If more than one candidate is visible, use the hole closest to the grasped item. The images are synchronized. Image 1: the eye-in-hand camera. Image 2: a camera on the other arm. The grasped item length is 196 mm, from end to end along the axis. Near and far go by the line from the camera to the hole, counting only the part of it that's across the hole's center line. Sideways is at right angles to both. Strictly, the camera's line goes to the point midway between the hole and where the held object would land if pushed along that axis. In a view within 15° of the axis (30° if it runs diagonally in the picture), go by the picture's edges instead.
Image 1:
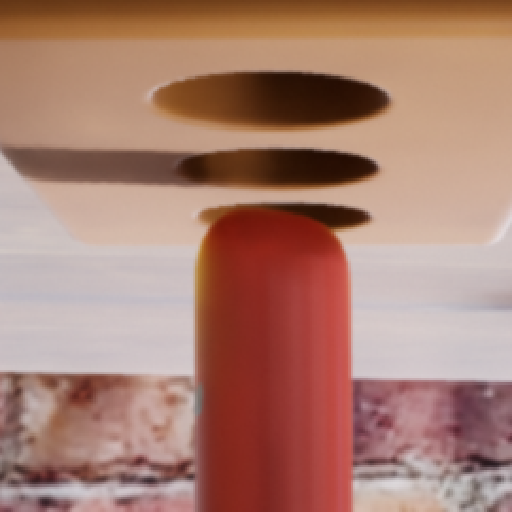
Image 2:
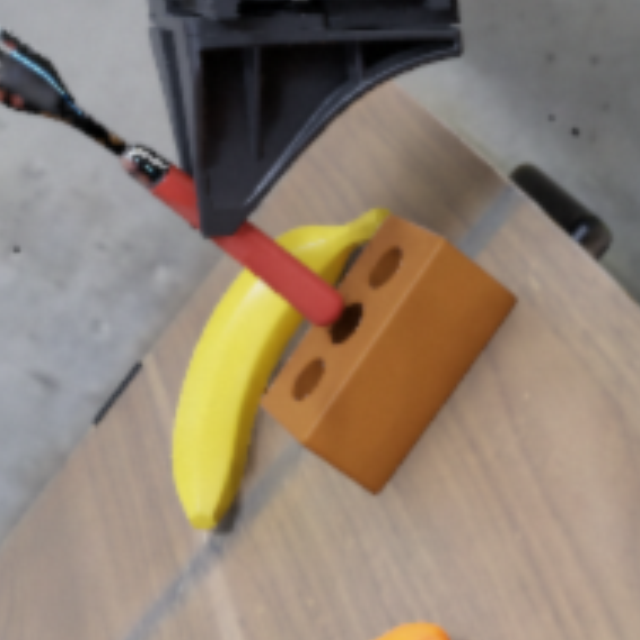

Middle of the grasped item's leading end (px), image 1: (272,215)
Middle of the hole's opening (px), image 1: (277,168)
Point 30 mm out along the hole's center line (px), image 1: (277,487)
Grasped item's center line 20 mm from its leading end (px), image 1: (256,423)
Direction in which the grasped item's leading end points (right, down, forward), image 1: [0.08, -0.89, 0.44]
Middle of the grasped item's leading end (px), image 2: (336,317)
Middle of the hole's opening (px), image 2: (346,323)
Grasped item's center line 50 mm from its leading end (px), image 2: (238,234)
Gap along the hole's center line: 5 mm
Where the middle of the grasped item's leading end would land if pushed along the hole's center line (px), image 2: (345,323)
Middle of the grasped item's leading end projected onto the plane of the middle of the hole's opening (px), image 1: (272,169)
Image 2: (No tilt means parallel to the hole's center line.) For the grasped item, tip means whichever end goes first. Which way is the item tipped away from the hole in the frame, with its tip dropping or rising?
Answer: dropping
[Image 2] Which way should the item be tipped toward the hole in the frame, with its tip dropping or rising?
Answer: rising
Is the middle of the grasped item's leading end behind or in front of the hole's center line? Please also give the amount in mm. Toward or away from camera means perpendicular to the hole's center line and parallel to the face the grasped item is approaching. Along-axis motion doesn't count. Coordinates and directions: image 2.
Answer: 0 mm
